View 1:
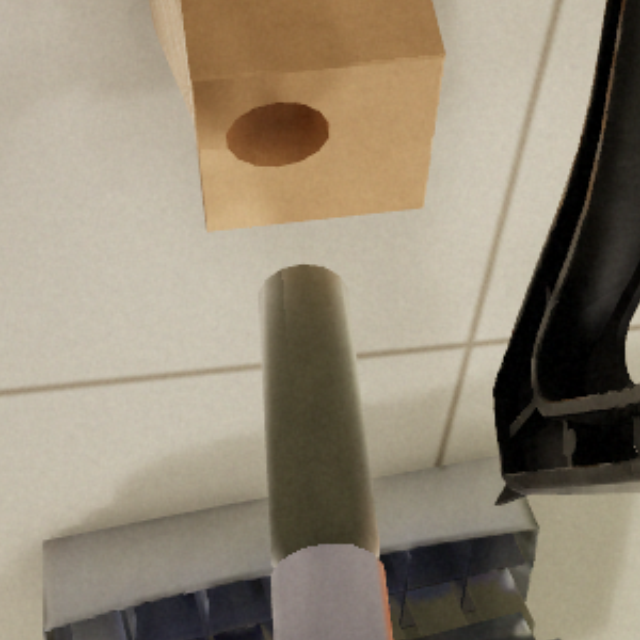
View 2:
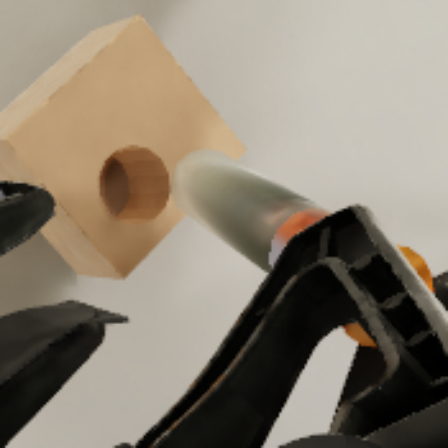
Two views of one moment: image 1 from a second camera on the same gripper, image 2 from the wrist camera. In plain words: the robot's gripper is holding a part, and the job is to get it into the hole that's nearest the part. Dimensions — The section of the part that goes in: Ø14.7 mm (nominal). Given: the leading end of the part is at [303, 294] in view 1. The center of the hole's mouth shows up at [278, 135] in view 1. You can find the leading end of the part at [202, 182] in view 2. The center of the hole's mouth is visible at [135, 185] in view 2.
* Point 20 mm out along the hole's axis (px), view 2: [175, 182]

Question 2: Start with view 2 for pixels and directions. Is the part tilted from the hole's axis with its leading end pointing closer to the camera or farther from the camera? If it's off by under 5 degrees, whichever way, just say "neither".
Farther

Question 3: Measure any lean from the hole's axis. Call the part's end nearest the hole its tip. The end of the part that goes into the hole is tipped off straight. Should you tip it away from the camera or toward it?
toward

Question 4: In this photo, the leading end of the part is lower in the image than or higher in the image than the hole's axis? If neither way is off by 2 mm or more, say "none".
none
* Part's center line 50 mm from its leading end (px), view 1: [325, 552]
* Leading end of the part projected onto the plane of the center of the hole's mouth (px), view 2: [134, 187]

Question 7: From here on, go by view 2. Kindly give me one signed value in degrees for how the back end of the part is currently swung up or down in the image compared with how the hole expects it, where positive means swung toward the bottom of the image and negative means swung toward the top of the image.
+13°
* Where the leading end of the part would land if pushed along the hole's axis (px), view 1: [277, 134]
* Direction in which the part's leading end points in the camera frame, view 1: [-0.12, -0.67, 0.73]
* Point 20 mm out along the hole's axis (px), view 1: [293, 231]
